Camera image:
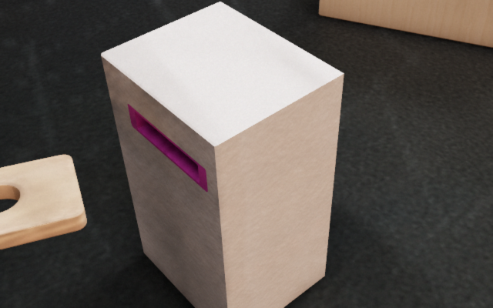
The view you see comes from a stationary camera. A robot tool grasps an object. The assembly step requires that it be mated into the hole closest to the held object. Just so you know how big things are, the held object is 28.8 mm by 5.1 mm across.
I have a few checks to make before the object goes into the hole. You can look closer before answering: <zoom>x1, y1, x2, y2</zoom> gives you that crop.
<zoom>0, 18, 290, 308</zoom>
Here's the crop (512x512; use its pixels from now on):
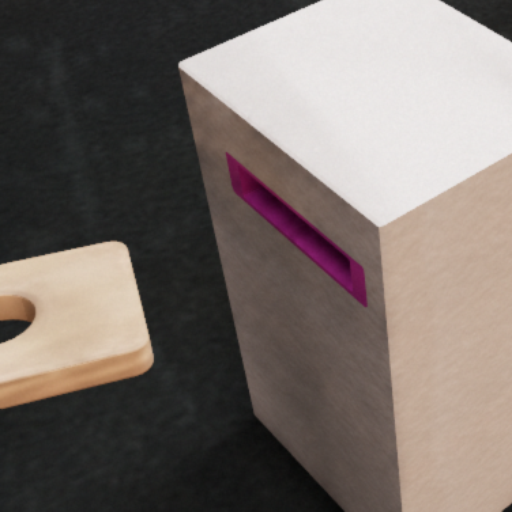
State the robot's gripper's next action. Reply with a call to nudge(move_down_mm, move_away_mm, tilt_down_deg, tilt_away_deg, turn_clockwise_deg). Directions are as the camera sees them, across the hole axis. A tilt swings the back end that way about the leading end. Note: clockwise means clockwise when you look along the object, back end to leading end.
nudge(1.1, -4.6, 16, -12, 6)
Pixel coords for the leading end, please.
(140, 300)
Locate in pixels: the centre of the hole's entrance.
(293, 226)
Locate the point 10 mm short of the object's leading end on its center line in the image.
(73, 316)
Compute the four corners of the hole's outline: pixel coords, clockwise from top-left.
(237, 164), (349, 259), (353, 293), (243, 197)
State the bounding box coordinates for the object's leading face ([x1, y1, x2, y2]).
[125, 238, 158, 370]
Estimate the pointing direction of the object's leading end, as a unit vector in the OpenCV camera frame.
[0.93, -0.22, 0.28]
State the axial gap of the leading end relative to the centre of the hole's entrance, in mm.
25.8
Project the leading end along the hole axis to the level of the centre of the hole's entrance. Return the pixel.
(280, 225)
